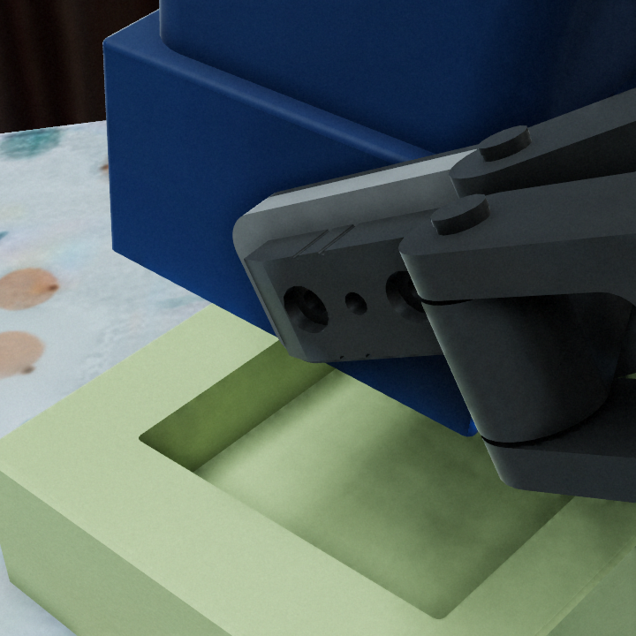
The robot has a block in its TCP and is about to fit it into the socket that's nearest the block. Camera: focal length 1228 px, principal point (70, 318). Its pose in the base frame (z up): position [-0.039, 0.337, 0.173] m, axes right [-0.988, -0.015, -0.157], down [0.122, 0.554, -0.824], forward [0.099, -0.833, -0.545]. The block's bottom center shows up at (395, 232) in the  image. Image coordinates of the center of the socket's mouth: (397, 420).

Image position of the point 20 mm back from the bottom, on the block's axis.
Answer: (411, 121)

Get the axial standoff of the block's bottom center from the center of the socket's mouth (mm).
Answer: 38.0

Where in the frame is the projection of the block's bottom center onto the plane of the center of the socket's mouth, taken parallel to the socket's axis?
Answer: (398, 422)

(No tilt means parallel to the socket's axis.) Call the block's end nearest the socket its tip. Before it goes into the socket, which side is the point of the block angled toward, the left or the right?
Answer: It's angled toward the left.

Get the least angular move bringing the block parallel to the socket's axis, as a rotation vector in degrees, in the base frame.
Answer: [7, 6, 0]

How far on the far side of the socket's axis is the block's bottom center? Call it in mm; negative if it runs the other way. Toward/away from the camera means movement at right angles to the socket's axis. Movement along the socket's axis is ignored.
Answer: -0.6

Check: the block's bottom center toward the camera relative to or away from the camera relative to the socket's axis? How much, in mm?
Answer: 0.6 mm toward

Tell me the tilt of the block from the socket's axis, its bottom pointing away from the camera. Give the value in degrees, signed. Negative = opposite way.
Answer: +5.4

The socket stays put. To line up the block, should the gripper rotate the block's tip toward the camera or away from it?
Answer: Rotate the tip 5.4° toward the camera.

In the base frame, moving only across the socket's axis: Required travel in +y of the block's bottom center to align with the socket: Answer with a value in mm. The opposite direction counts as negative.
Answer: -0.6

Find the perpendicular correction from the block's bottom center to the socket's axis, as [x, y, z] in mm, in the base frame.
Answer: [0.1, -0.6, 0.0]

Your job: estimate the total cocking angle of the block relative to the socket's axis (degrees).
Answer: 8.7
